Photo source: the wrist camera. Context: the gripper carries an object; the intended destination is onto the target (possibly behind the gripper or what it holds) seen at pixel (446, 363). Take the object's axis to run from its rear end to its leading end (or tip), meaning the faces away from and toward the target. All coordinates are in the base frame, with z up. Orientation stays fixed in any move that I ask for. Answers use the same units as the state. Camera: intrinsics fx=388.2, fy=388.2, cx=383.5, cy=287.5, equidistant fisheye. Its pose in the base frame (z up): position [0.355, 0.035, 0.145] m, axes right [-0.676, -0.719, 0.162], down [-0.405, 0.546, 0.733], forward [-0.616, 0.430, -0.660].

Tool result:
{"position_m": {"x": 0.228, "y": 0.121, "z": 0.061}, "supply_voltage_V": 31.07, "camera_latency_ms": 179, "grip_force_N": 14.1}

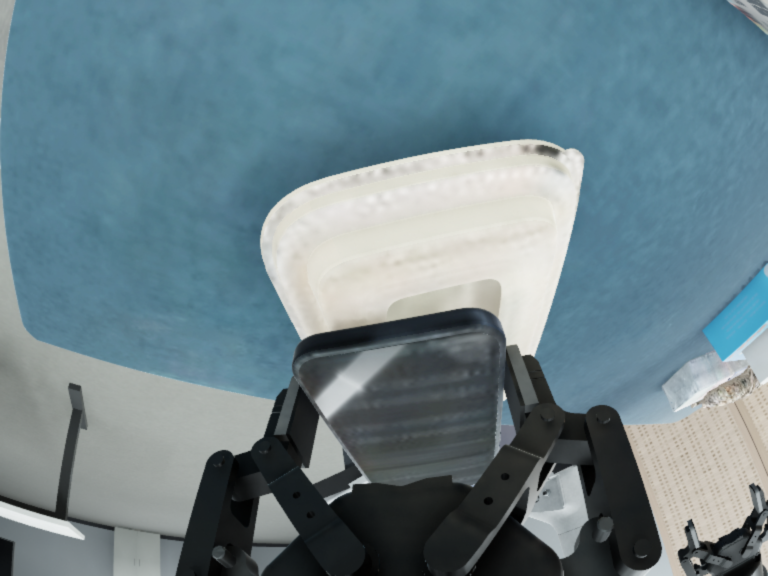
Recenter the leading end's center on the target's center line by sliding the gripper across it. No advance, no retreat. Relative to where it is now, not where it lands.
{"x": 0.015, "y": -0.034, "z": 0.000}
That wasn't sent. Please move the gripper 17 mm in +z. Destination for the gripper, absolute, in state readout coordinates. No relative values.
{"x": 0.228, "y": 0.121, "z": 0.078}
